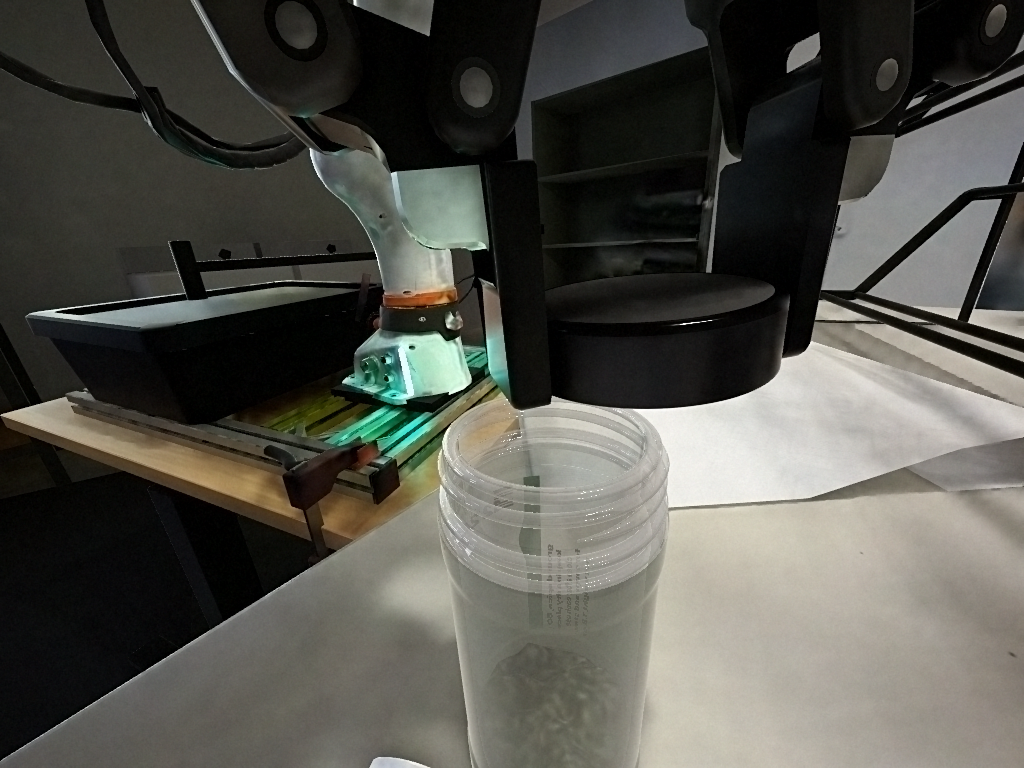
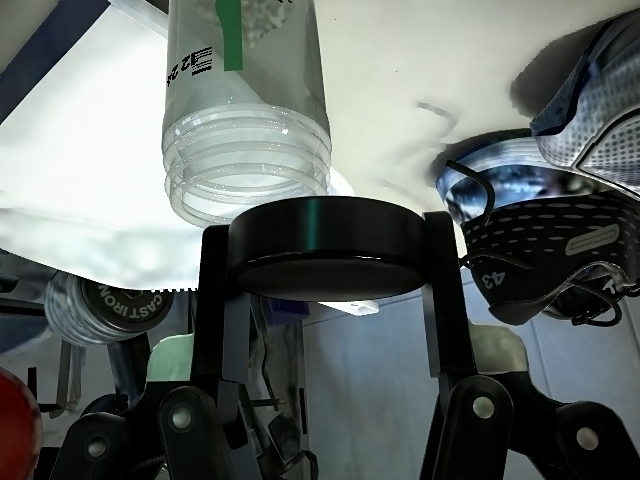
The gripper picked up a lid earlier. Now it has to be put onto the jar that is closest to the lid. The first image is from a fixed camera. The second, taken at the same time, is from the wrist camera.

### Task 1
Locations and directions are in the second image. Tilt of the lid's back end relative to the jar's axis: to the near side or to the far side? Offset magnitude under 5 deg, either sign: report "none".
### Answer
none
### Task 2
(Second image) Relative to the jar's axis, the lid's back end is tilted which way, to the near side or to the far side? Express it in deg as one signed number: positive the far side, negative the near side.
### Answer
2
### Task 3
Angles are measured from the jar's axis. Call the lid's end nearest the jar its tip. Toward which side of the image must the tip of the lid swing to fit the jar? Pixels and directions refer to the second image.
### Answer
Left
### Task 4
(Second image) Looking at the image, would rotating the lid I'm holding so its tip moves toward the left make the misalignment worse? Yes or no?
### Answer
No
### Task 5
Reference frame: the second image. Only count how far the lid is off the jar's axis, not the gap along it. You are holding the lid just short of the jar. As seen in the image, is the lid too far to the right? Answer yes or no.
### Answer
Yes
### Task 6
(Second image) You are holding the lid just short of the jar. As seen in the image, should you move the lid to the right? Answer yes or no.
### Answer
No
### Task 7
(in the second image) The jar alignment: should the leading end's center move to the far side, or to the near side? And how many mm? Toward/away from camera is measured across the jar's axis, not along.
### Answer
7.2 mm to the far side
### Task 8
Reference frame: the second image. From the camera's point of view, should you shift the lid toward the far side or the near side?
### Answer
The far side
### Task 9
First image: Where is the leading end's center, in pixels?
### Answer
(636, 355)
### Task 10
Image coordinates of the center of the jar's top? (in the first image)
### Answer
(549, 429)
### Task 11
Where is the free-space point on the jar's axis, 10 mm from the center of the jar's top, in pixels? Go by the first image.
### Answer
(548, 382)
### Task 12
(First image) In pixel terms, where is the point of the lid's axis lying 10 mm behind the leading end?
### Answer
(636, 308)
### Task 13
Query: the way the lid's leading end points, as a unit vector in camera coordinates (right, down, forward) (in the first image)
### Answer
[0.12, 0.92, 0.38]
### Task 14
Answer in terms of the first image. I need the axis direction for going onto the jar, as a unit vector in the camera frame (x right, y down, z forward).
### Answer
[0.04, 0.93, 0.35]
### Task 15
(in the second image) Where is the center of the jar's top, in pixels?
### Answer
(250, 207)
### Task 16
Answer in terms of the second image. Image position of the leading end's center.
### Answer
(327, 234)
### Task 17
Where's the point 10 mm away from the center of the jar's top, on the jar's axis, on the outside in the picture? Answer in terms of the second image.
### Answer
(251, 241)
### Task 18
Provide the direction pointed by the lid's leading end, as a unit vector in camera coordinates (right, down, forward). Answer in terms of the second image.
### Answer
[0.00, -0.95, 0.32]
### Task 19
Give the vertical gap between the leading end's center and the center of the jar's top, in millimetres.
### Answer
12.0
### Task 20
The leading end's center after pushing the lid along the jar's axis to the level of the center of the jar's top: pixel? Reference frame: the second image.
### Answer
(324, 192)
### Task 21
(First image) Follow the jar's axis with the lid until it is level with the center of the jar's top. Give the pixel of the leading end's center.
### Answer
(632, 407)
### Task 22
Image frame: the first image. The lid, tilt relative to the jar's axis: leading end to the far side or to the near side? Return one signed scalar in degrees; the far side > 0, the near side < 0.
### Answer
3
